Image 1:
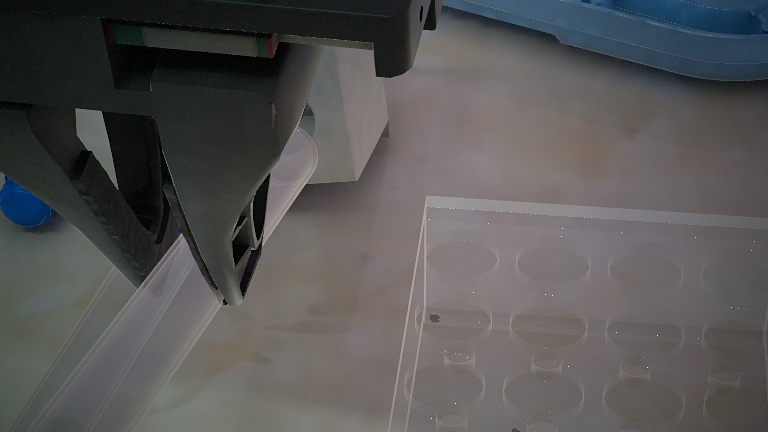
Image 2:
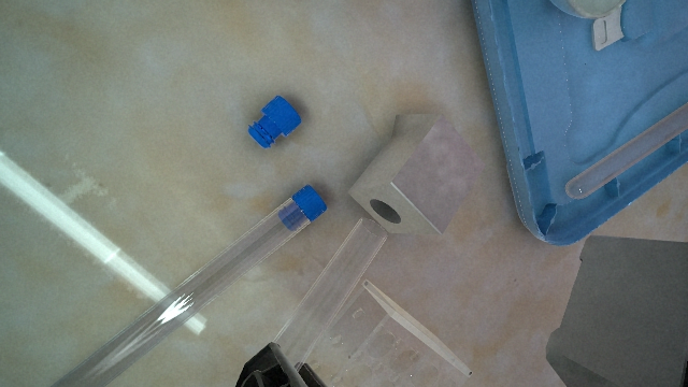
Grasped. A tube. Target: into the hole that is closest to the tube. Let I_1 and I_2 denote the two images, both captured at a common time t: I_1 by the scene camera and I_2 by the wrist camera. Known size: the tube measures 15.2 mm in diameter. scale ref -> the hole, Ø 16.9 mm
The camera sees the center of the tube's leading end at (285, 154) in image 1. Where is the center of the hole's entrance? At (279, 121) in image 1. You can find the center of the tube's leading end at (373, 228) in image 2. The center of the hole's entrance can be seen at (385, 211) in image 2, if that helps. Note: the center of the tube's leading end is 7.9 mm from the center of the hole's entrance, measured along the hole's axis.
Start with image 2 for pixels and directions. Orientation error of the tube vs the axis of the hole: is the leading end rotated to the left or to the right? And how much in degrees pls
1.3 deg left
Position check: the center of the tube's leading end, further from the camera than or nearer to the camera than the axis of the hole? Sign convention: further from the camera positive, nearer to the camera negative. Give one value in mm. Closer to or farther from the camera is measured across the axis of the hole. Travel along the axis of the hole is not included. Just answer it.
6
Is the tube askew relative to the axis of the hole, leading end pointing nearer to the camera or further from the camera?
further
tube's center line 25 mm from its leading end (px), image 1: (258, 192)
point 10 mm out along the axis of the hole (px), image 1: (269, 137)
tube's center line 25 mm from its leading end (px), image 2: (343, 272)
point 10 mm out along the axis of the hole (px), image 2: (372, 228)
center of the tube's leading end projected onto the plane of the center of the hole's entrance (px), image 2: (382, 215)
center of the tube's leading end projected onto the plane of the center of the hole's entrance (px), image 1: (293, 141)
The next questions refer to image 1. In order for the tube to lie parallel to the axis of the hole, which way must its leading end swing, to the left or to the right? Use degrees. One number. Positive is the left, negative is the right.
0.4
